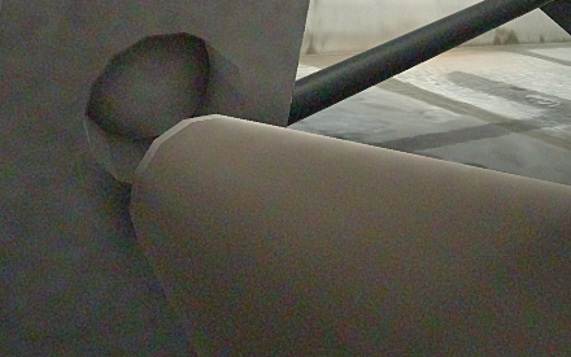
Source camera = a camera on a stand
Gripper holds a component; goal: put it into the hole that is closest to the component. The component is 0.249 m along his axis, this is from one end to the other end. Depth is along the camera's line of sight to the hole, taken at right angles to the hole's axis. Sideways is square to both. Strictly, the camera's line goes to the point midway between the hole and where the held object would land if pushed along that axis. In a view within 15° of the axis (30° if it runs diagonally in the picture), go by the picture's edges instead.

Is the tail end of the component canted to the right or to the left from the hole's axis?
right
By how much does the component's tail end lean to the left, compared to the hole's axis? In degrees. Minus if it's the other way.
-8
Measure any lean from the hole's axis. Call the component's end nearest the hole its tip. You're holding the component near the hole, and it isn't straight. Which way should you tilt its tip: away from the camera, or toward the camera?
toward
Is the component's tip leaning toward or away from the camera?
It's leaning away from the camera.
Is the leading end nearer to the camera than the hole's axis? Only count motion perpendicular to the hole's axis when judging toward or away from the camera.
no
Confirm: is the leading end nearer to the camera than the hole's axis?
no
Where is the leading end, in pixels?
(206, 192)
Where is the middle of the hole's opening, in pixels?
(169, 110)
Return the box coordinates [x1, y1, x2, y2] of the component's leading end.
[129, 113, 275, 276]
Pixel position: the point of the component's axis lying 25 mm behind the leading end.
(255, 223)
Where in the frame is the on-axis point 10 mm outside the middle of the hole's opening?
(181, 129)
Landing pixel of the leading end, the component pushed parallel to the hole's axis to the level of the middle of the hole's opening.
(201, 184)
